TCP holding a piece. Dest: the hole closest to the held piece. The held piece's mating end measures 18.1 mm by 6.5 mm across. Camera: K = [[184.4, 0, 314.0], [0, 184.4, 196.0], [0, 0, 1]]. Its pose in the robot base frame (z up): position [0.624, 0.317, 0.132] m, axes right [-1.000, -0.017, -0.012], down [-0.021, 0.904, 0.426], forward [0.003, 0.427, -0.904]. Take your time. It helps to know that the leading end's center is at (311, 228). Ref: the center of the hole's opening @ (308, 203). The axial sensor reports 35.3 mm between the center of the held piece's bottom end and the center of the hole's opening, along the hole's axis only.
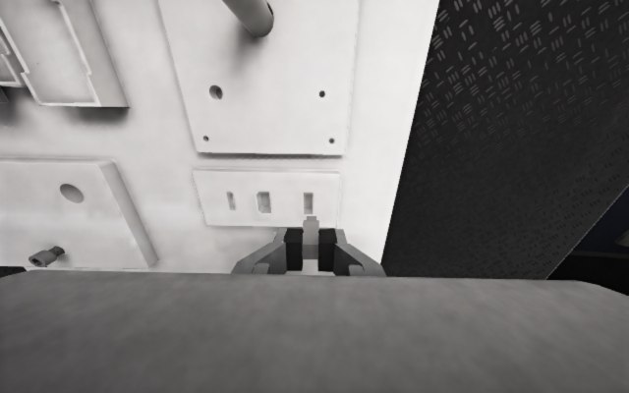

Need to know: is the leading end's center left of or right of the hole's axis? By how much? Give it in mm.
Right, 3.7 mm
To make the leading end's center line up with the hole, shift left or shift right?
Left
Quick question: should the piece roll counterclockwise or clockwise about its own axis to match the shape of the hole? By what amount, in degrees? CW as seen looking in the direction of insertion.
Clockwise, 0.5°
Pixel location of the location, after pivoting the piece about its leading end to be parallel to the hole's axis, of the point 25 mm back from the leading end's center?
(310, 255)
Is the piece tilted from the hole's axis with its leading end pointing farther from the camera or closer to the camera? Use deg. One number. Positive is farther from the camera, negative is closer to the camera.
+6.1
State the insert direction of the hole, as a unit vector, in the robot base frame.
[0.00, 0.00, -1.00]
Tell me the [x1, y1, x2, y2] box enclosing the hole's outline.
[303, 192, 313, 214]
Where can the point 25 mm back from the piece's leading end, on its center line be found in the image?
(310, 251)
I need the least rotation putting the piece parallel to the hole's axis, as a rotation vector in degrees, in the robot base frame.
[-6, 0, 0]
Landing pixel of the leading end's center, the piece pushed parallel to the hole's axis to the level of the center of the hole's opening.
(312, 204)
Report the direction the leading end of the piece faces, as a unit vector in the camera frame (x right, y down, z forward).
[0.01, -0.33, 0.94]
